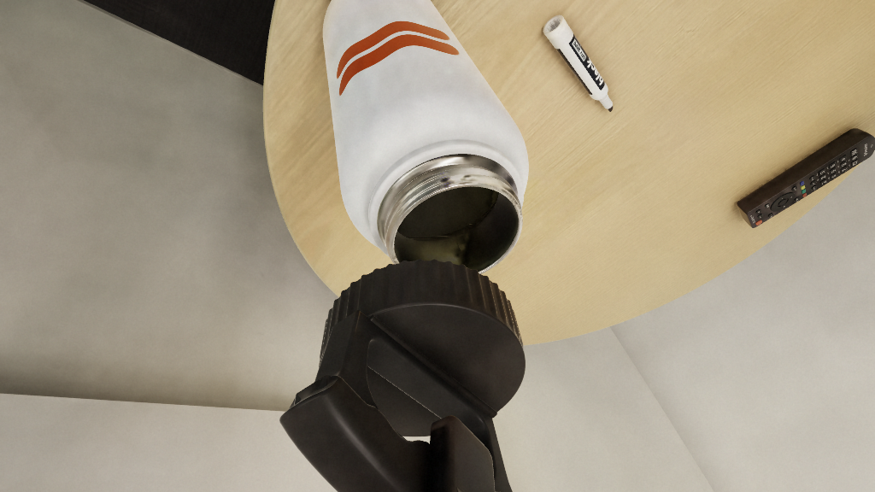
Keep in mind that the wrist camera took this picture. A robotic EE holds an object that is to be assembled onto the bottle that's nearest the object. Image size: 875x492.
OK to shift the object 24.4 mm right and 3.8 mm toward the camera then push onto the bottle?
Not yet. Swing the object's tail end 7 degrees right and 12 degrees away from the camera, pivoting on its leading end. Then make that move, and slide it straight on.

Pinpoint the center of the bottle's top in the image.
(457, 239)

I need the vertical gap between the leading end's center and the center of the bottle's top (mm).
36.3 mm

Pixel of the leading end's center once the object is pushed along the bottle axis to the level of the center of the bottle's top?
(404, 262)
